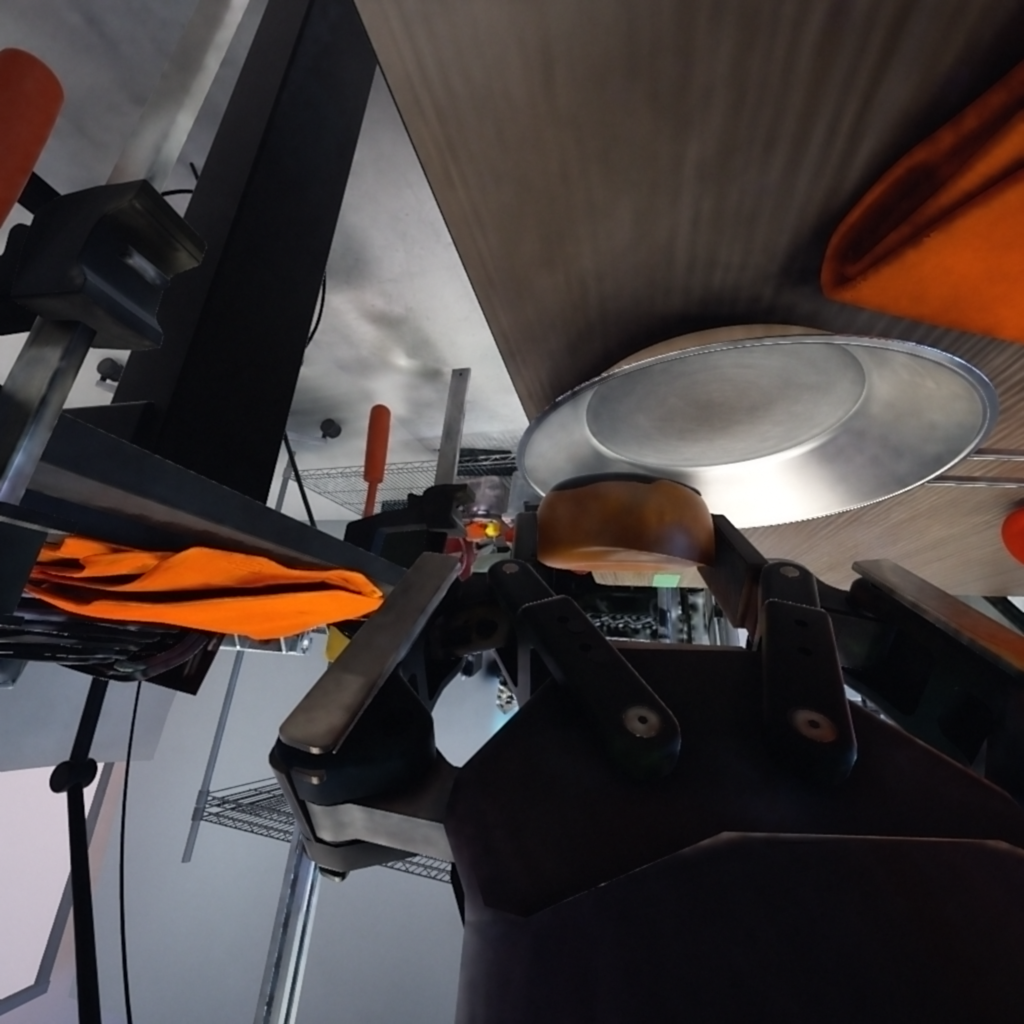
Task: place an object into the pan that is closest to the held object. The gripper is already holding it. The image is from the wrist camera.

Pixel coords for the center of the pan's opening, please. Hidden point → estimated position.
(714, 471)
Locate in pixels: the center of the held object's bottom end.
(622, 486)
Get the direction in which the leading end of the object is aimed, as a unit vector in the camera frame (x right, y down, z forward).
[0.06, -0.98, 0.19]
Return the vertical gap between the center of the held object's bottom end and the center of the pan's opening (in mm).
5 mm
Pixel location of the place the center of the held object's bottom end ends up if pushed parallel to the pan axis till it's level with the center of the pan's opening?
(622, 473)
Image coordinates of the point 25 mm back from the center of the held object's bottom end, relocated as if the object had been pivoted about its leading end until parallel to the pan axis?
(622, 555)
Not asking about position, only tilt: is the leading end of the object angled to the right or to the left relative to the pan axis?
right
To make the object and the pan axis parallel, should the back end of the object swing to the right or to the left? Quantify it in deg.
right, 2°
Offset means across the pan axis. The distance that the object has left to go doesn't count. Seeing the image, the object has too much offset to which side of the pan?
The left
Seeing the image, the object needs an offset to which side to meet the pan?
The right
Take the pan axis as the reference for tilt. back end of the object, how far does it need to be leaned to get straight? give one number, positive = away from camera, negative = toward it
-7°
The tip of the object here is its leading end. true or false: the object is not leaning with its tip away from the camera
true
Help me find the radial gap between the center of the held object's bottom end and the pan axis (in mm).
31 mm
